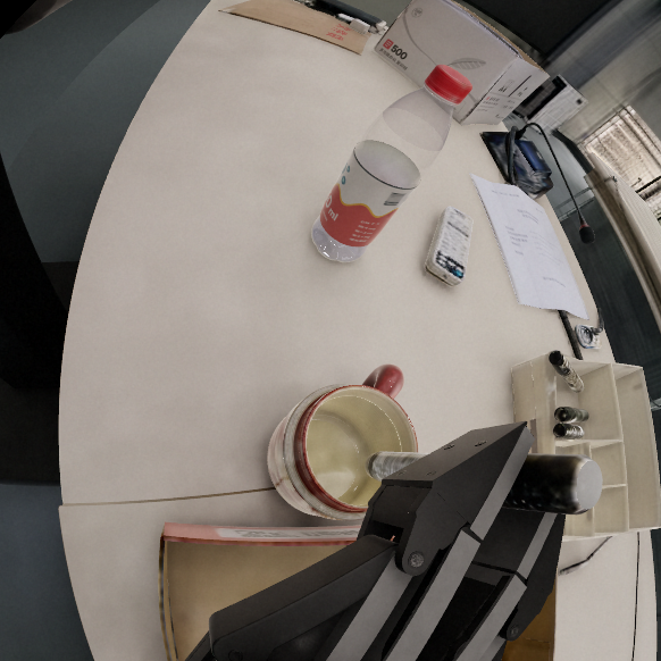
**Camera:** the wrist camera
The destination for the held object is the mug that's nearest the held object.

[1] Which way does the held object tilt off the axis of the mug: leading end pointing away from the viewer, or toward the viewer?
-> away
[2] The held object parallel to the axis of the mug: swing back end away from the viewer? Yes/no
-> yes
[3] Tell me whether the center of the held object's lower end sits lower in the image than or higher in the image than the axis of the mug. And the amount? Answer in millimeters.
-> 13.1 mm lower
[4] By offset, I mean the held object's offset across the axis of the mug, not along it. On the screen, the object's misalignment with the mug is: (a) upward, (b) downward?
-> (b) downward
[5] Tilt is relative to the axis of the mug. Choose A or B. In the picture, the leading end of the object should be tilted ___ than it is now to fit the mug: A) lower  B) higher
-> A
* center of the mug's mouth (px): (364, 446)
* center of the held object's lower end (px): (376, 465)
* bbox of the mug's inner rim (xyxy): [307, 388, 415, 506]
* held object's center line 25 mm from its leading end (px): (393, 468)
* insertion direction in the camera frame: [-0.49, 0.31, 0.81]
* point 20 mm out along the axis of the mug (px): (379, 440)
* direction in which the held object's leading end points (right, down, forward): [-0.44, 0.17, 0.88]
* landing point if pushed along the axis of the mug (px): (374, 465)
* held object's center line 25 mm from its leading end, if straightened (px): (396, 460)
